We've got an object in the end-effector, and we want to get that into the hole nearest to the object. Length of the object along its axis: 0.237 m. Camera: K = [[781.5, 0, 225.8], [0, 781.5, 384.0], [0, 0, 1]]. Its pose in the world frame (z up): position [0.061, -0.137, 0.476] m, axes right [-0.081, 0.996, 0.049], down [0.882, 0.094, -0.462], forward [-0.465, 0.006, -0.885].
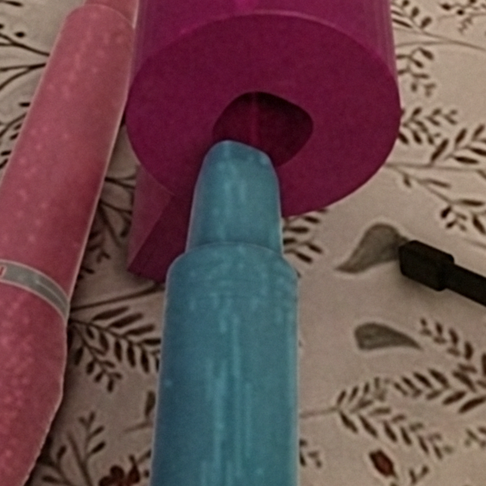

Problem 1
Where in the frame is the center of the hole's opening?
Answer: (262, 132)

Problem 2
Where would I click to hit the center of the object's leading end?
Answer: (237, 159)

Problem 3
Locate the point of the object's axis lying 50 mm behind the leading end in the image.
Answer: (230, 329)

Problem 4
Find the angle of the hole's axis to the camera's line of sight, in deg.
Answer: 44.4°

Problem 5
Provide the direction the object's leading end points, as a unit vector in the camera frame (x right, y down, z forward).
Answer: [0.04, -0.92, 0.38]

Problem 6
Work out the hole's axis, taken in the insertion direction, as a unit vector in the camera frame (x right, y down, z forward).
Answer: [0.03, -0.89, 0.46]

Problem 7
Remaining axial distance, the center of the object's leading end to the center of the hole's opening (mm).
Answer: 15.2 mm

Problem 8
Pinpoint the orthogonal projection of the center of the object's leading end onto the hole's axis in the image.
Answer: (261, 173)

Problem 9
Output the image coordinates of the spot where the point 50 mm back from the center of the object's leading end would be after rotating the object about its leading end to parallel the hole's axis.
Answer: (233, 320)

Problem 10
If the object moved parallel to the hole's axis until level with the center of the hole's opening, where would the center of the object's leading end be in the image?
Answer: (238, 117)

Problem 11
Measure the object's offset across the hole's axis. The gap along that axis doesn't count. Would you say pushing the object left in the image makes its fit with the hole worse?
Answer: Yes

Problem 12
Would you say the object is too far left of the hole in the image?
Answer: Yes

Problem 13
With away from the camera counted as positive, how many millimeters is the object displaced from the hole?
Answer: -5.1 mm

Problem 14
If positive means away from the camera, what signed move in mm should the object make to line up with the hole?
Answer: +5.1 mm

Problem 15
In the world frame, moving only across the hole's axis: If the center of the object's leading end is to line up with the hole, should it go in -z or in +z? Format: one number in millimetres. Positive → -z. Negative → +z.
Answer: 4.7

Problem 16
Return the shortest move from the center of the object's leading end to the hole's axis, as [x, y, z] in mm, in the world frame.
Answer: [-0.4, 6.8, -4.7]

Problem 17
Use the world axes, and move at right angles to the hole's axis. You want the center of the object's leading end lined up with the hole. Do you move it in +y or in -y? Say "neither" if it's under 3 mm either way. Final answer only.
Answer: +y

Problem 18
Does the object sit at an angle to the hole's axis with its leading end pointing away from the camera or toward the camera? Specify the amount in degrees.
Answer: toward, 5.3°

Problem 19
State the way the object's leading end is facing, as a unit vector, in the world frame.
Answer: [-0.99, -0.05, 0.09]

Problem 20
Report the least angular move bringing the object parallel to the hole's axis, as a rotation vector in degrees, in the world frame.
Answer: [0, -5, 0]
